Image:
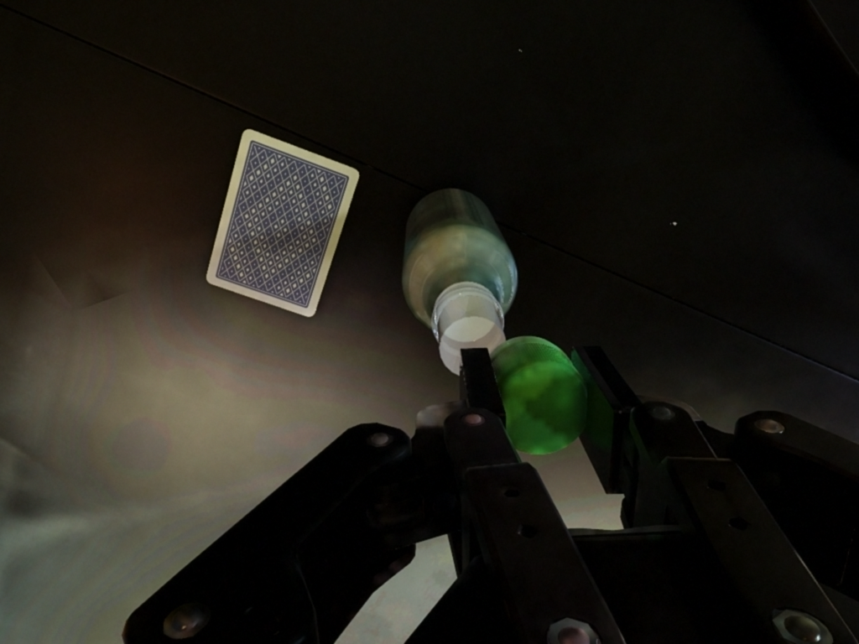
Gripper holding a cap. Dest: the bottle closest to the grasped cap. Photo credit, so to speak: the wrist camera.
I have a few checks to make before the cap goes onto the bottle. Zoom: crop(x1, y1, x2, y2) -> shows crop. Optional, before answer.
crop(330, 200, 600, 470)
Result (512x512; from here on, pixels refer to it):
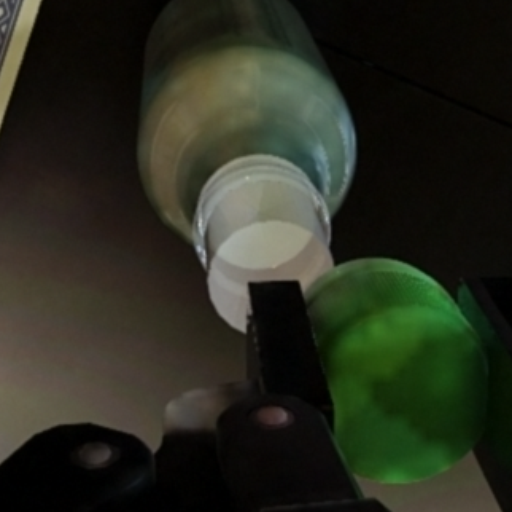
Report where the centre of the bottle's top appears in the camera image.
[271, 280]
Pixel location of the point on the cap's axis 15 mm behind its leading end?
[389, 376]
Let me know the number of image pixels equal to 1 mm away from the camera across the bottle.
5.6
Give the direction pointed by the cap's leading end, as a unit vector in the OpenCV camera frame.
[-0.02, -0.24, 0.97]
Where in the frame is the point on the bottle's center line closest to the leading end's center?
[282, 337]
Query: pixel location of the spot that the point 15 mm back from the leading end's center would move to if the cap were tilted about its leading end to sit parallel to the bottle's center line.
[387, 388]
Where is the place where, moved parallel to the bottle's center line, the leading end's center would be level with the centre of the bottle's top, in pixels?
[350, 281]
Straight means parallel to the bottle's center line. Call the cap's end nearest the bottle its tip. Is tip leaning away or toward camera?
away
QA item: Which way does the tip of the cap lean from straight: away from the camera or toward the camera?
The tip leans 7° away from the camera.
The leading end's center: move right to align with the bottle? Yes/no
No
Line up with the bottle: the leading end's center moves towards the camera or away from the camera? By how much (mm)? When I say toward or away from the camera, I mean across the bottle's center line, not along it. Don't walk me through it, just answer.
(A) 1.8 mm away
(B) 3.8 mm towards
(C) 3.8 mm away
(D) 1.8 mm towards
B
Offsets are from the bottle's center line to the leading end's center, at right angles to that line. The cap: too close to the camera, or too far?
Too far
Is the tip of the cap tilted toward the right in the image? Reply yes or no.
no
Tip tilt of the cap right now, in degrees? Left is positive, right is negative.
+3°
